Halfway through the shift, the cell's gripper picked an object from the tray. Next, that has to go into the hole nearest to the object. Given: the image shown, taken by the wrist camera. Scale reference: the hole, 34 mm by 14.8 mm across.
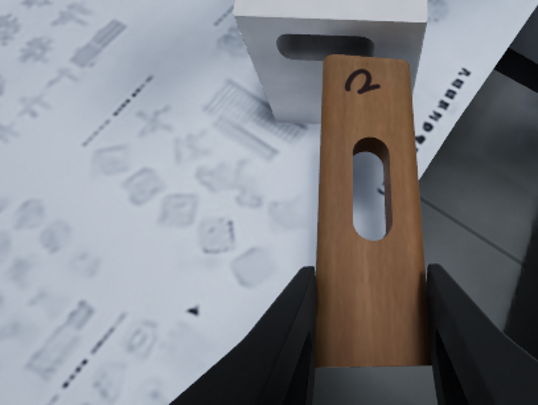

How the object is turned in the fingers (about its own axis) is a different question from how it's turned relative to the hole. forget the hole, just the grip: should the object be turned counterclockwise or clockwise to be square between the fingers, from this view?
counterclockwise
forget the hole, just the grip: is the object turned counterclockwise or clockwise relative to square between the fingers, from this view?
clockwise
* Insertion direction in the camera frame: [0.04, -0.92, 0.40]
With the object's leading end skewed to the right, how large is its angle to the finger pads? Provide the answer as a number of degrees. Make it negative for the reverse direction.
0
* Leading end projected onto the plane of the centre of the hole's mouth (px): (367,44)
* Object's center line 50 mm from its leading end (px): (369,210)
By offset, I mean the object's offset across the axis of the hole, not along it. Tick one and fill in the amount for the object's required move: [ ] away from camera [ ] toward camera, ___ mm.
Away from camera, 4.3 mm
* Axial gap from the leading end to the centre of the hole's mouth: 8.6 mm
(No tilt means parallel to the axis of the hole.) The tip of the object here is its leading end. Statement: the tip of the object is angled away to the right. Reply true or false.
false
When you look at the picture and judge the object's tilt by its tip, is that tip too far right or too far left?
The tip is too far left.
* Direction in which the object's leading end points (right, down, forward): [-0.02, -0.89, 0.45]
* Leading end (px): (366,66)
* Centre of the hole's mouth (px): (326,48)
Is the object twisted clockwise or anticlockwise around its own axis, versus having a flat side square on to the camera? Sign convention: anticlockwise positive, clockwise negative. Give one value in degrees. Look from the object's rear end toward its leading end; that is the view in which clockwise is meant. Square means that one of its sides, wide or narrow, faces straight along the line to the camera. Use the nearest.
-9
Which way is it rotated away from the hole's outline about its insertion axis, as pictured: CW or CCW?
CW
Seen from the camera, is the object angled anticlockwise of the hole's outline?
No
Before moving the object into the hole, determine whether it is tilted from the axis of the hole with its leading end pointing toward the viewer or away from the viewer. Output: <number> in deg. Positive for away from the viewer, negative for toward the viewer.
4
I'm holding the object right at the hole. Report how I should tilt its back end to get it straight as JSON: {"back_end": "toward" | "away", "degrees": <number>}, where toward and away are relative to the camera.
{"back_end": "away", "degrees": 4}
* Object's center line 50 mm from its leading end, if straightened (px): (359,213)
